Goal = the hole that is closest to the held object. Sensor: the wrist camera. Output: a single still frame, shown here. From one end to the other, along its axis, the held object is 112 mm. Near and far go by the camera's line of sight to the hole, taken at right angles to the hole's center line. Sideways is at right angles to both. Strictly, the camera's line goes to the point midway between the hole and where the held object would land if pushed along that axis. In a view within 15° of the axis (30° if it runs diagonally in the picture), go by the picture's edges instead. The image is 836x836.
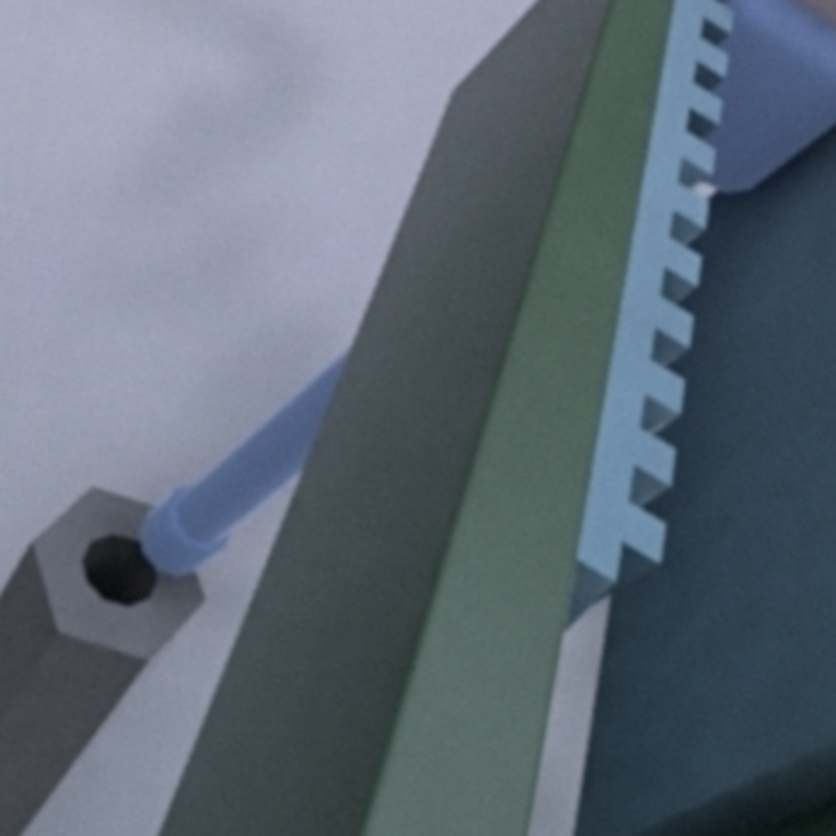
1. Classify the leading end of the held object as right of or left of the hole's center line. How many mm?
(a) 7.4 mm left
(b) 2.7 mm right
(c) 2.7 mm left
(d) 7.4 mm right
b
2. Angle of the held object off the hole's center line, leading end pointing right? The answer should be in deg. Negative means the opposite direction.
-7
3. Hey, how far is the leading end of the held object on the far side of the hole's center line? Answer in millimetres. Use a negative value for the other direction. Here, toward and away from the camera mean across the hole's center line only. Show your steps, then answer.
Leading end at (170, 543), hole at (119, 570)
Gap along the axis ≈ 3.9 mm
Pushed straight in, it lands at (157, 561)
Its miss has a component of 29.1 px away from the camera
Scale that way ≈ 8.7 px/mm
Offset = 29.1 / 8.7 = 3.3 mm
Final answer: 3.3
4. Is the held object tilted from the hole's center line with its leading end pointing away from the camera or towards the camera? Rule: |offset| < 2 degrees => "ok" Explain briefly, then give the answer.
If it were straight, the held object would be seen about 34° from end-on
It's seen about 29° from end-on
Its back end leans 34 - 29 = 5° towards the camera, so its leading end points away from the camera
Final answer: Away
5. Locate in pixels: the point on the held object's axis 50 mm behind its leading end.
(404, 344)
